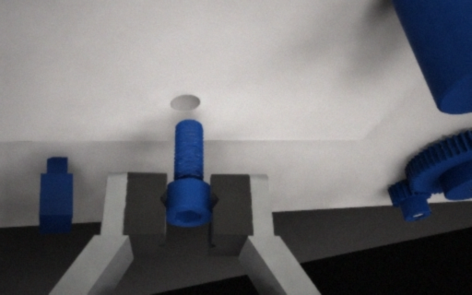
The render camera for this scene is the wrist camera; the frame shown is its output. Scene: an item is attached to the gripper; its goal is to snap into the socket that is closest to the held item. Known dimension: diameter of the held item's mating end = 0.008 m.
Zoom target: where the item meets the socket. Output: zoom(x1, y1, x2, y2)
zoom(80, 30, 290, 240)
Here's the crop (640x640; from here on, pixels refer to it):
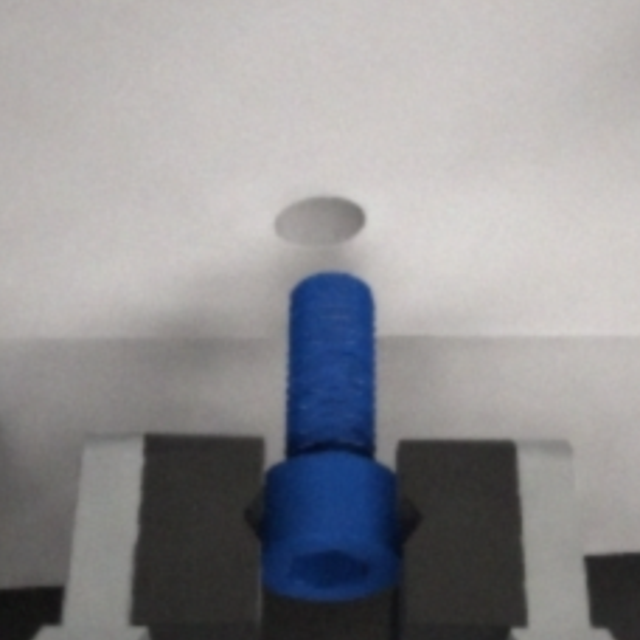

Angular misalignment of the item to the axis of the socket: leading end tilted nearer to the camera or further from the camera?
further

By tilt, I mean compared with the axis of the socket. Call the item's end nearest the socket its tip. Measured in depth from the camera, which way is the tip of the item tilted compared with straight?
Away from the camera

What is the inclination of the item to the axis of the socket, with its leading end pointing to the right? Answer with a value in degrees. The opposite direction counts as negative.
6.6

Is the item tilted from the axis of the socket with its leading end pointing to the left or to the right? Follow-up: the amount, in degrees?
6.6° right

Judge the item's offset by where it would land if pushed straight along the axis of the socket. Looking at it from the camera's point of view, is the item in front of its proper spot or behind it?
front

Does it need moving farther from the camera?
Yes.

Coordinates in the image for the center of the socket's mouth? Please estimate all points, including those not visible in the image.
(320, 224)

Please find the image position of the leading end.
(332, 298)

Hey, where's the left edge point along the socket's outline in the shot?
(274, 229)

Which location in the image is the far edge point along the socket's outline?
(323, 248)

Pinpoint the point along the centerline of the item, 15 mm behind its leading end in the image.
(330, 434)

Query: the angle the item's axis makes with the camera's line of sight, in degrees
53.5

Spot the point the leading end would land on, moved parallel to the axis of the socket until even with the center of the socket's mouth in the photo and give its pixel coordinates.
(320, 207)

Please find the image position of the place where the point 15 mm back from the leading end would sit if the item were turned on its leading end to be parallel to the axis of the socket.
(351, 440)

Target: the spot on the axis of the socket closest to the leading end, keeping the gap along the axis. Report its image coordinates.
(331, 314)

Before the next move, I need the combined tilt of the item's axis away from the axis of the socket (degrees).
8.9
